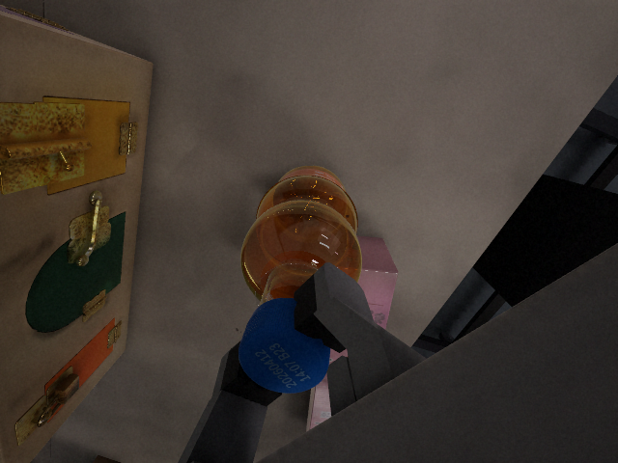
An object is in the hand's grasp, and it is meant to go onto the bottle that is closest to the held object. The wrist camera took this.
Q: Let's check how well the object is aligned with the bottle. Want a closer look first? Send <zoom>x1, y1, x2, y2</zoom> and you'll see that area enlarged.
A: <zoom>210, 260, 350, 400</zoom>
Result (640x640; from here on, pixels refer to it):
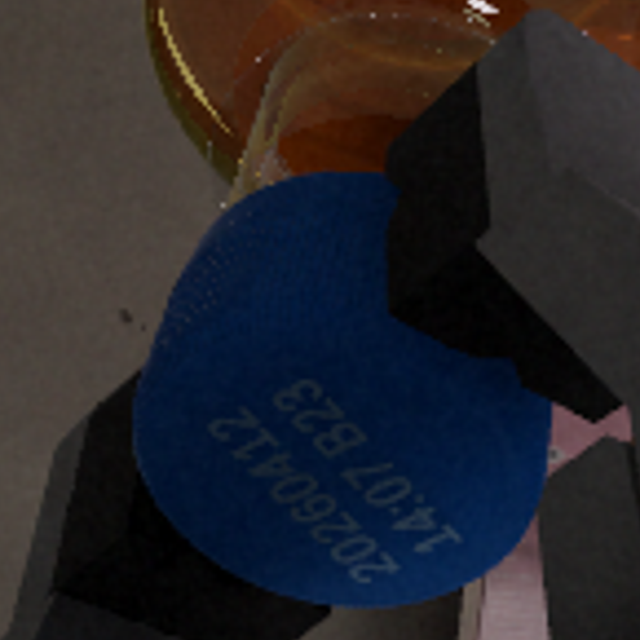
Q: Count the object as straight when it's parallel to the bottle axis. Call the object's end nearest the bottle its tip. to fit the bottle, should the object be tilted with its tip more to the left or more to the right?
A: left
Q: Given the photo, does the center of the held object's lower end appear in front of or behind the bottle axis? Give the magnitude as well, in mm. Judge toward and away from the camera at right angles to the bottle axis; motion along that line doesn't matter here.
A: Behind, 1.9 mm
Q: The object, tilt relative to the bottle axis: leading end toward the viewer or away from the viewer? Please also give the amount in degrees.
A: Toward, 1°
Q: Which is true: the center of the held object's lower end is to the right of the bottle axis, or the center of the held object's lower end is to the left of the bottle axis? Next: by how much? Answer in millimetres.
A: Left, 0.3 mm
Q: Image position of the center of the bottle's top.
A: (389, 201)
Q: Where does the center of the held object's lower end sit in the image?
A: (368, 317)
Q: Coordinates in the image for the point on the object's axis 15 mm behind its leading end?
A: (328, 488)
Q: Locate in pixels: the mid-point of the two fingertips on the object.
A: (359, 257)
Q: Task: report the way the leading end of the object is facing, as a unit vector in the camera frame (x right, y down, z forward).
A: [0.11, -0.39, 0.91]
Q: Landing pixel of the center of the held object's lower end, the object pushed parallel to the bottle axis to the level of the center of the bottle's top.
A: (383, 218)
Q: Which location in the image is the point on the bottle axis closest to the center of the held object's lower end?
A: (374, 299)
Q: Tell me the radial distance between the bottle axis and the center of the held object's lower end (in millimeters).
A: 1.9 mm
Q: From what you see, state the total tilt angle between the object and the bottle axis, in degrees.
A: 3°
